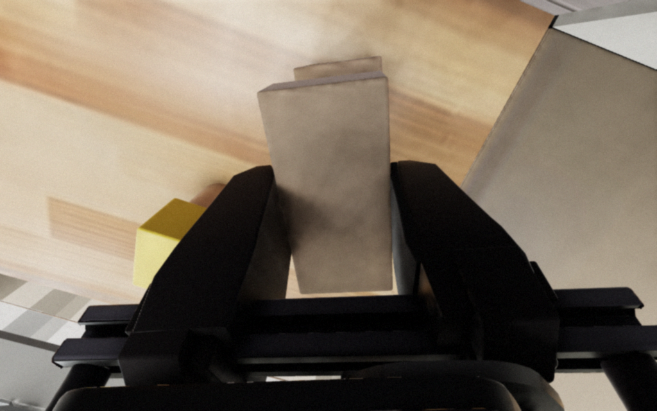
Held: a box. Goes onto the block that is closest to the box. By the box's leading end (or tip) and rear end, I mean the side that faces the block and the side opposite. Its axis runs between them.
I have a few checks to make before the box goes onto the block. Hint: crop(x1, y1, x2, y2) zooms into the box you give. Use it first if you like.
crop(130, 0, 490, 360)
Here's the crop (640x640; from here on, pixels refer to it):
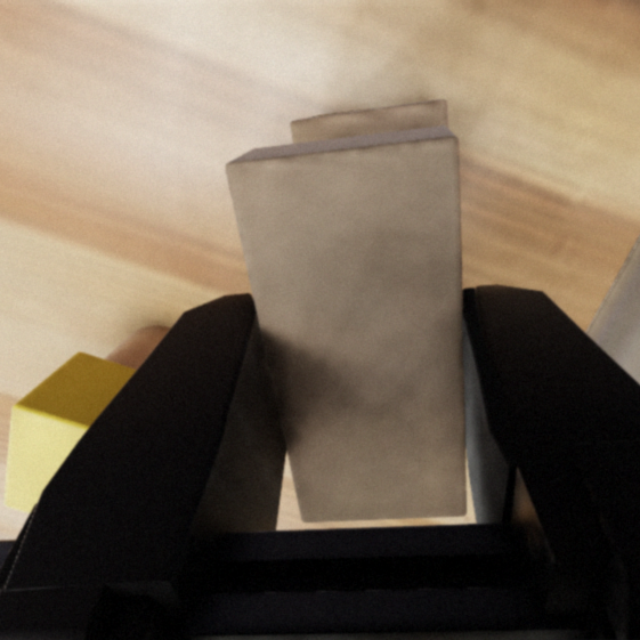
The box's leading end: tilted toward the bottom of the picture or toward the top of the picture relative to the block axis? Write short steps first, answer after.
Leading end at (368, 326)
10 mm back along its center line: (365, 353)
If it were straight, that would be at (367, 350)
The difference has a component of 2.6 px toward the bottom of the picture
At about 5.99 px/mm, that's 2.6 / 5.99 = 0.4 mm
Its rear end leans asin(0.4 / 10) = 2° that way, so its leading end points toward the top of the picture
=> up
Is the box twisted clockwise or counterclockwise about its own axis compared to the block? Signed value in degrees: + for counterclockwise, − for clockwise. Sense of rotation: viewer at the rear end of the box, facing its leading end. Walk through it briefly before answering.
Across its leading end, its midline runs from (286, 332) to (454, 319)
Matched to the block, that would run from (286, 333) to (454, 318)
So it's rolled about 1° clockwise
=> -1
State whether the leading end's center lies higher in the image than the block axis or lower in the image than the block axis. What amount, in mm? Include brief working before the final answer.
Leading end at (368, 326), block at (376, 194)
Gap along the axis ≈ 23.6 mm
Pushed straight on, it lands at (370, 283)
Its miss has a component of 89.6 px toward the bottom of the picture
Scale that way ≈ 4.99 px/mm
Offset = 89.6 / 4.99 = 18.0 mm
=> lower, 18.0 mm
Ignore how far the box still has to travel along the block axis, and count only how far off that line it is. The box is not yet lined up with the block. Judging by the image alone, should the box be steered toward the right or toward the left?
Toward the right
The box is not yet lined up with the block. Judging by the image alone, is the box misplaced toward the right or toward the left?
Toward the left
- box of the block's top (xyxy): [287, 97, 456, 277]
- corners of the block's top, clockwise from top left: (287, 119), (449, 97), (456, 261), (312, 277)
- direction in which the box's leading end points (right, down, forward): [0.07, -0.48, 0.88]
